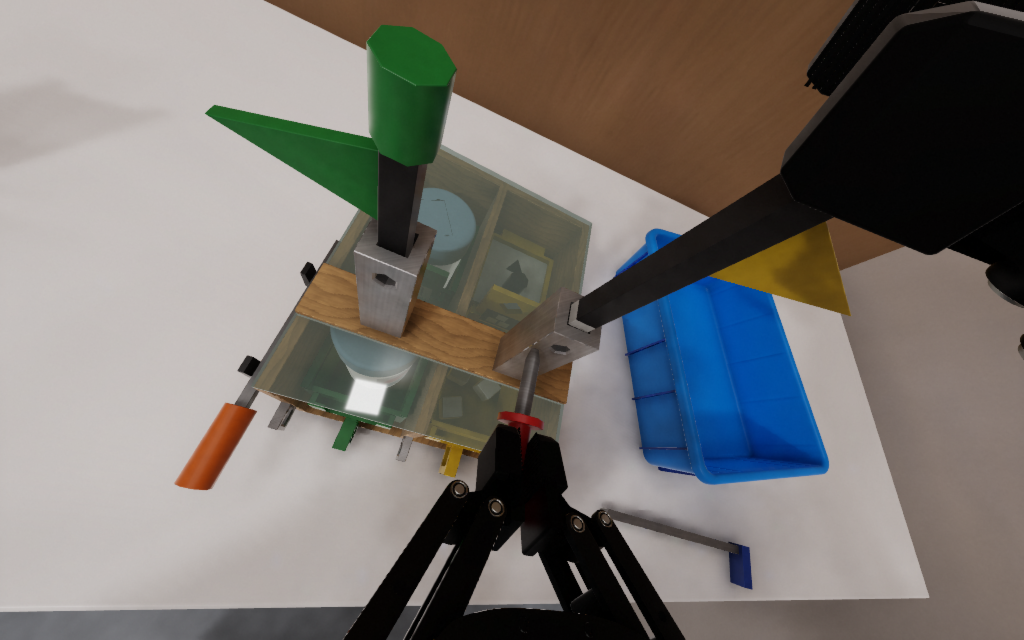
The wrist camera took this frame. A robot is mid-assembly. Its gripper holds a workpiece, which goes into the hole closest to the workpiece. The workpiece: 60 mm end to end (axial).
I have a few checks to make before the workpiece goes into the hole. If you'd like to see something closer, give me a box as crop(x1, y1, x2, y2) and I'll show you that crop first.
crop(480, 320, 610, 450)
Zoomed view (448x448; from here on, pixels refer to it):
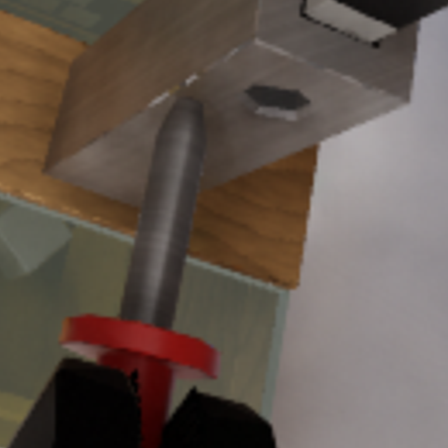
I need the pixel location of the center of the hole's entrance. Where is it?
x=276, y=102
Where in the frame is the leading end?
x=189, y=100
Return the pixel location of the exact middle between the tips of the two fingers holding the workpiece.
x=128, y=381
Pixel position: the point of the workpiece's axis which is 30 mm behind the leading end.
x=137, y=362
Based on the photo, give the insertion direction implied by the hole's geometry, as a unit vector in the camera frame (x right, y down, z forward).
[0.22, -0.87, 0.44]
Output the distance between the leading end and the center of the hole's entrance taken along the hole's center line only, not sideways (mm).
1.4 mm
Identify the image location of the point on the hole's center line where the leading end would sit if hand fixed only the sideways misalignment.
x=274, y=113
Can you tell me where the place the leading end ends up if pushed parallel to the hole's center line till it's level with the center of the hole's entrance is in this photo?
x=191, y=89
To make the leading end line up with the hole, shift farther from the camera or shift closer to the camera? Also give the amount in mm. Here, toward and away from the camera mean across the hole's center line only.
closer, 1.4 mm
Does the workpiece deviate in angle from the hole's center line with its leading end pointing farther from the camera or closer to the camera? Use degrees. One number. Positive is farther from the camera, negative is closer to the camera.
-3
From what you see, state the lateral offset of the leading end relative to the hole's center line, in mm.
10.0 mm
